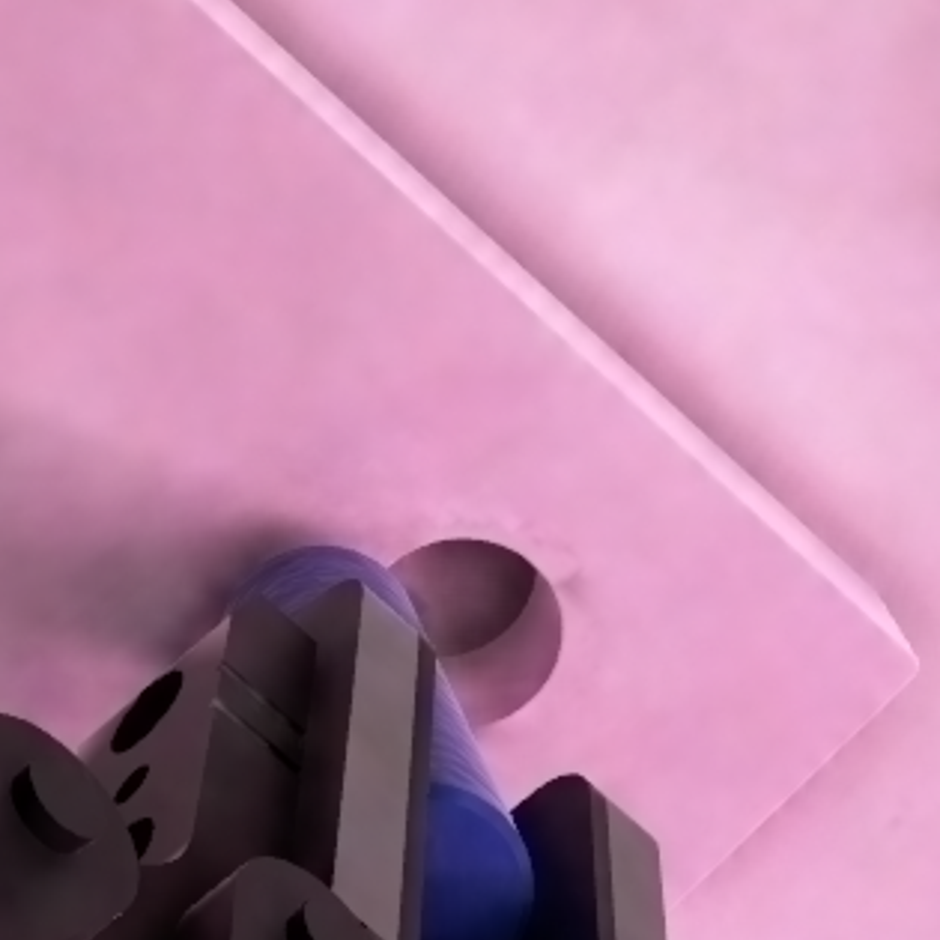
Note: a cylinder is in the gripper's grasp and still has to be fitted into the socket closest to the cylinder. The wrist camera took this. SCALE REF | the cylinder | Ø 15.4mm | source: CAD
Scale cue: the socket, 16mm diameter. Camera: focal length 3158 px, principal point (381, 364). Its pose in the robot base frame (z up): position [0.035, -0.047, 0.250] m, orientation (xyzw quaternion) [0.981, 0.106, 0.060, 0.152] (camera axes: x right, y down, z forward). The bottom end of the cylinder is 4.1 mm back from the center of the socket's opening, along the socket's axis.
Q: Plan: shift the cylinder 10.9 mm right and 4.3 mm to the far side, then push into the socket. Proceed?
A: Not yet. Tilt the cylinder's tail end 4.0° left and 2.5° to the far side, pivoting on its leading end. Then make that move, and push it straight in.
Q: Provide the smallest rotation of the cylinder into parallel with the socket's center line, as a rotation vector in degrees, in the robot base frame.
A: [4, -3, 0]
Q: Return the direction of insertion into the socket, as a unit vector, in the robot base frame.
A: [0.00, 0.00, -1.00]
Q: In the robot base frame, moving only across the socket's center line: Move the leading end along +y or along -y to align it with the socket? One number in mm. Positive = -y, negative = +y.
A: -0.6
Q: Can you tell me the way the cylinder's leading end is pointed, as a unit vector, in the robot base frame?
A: [-0.05, -0.07, -1.00]
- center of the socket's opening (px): (459, 635)
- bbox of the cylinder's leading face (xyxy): [218, 542, 414, 730]
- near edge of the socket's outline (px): (439, 542)
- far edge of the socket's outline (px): (479, 727)
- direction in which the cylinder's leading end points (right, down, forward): [-0.14, -0.26, 0.96]
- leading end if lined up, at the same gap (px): (465, 656)
